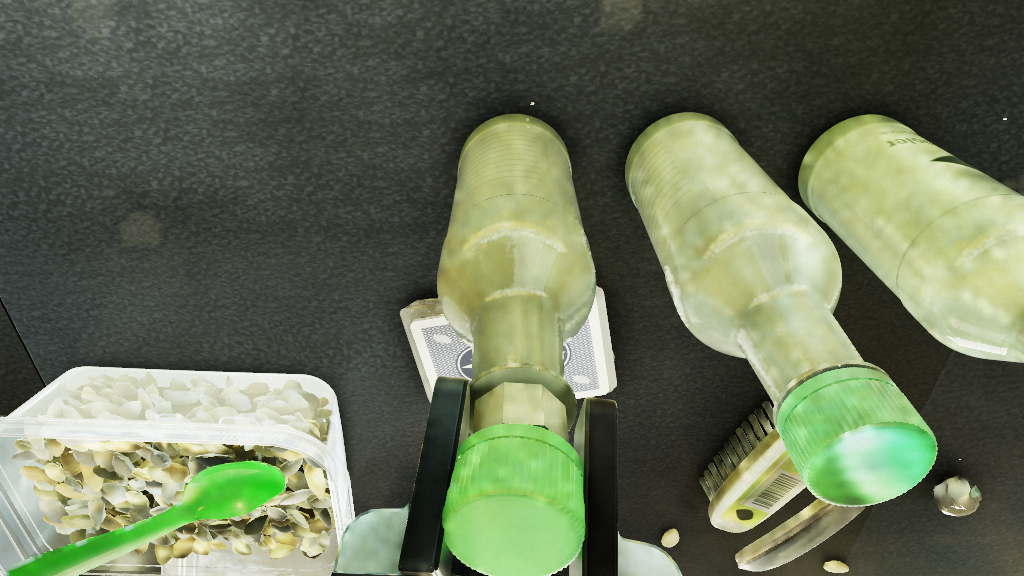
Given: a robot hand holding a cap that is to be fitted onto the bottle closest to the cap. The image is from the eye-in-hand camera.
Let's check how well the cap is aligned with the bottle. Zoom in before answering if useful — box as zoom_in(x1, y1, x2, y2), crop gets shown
zoom_in(390, 340, 620, 570)
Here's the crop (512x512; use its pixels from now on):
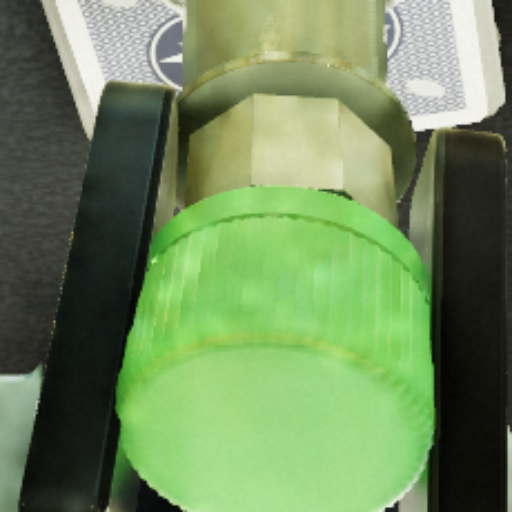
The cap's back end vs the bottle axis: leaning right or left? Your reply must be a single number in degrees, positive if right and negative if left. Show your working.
Leading end at (285, 292)
10 mm back along its center line: (276, 384)
If it were straight, that would be at (286, 387)
The difference has a component of 9.6 px left
At about 11.94 px/mm, that's 9.6 / 11.94 = 0.8 mm
Its back end leans asin(0.8 / 10) = 5° that way, so its leading end points right
=> -5
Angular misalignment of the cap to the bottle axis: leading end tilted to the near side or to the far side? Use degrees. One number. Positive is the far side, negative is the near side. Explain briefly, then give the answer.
If it were straight, the cap would be seen about 49° from end-on
It's seen about 47° from end-on
Its back end leans 49 - 47 = 2° to the near side, so its leading end points to the far side
=> +2
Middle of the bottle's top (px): (287, 264)
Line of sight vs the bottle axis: 48°
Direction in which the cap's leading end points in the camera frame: [0.08, -0.51, 0.86]
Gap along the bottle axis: 3.3 mm
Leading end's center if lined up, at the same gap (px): (287, 293)
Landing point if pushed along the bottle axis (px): (284, 264)
